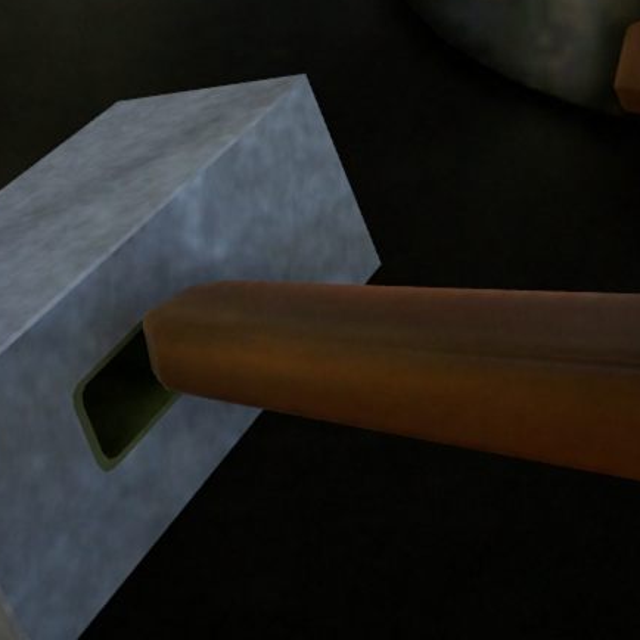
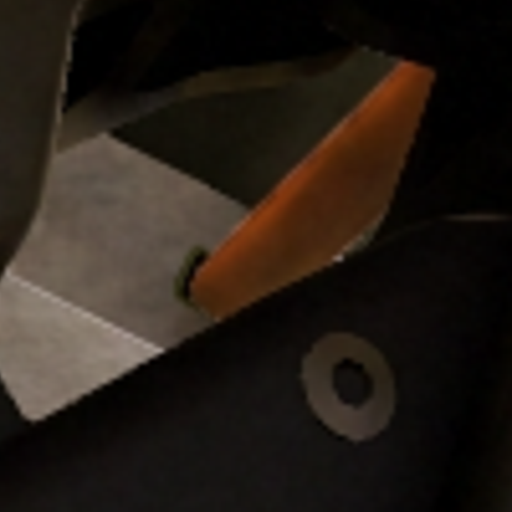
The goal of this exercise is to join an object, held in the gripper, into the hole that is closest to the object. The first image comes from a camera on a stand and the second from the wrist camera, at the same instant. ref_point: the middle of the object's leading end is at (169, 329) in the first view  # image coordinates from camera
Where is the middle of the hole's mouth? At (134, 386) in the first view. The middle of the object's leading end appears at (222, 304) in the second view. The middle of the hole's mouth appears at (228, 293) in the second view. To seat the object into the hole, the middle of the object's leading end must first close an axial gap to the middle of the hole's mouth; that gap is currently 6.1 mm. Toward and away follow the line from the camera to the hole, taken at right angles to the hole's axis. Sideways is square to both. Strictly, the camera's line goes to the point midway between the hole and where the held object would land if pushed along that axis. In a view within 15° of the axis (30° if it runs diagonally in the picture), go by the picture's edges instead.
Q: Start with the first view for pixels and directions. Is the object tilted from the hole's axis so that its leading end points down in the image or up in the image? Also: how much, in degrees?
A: up, 1°
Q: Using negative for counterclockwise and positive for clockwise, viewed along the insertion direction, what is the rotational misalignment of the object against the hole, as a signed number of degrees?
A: +12°
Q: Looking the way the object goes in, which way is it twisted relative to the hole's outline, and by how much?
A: Clockwise, 12°
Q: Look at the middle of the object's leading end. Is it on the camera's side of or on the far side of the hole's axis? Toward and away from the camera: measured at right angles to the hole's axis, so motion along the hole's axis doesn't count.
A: camera's side
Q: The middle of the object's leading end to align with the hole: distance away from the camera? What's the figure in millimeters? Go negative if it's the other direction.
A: 2.5
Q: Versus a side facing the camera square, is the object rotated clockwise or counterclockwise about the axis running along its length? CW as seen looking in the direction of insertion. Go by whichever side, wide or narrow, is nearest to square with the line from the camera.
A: counterclockwise
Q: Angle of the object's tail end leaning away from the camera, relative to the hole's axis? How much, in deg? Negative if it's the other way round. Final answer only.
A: 1
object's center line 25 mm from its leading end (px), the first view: (432, 363)
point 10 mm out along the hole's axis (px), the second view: (260, 261)
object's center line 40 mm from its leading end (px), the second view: (364, 157)
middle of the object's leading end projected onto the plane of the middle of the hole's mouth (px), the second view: (204, 322)
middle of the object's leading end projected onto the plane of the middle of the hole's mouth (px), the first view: (122, 324)
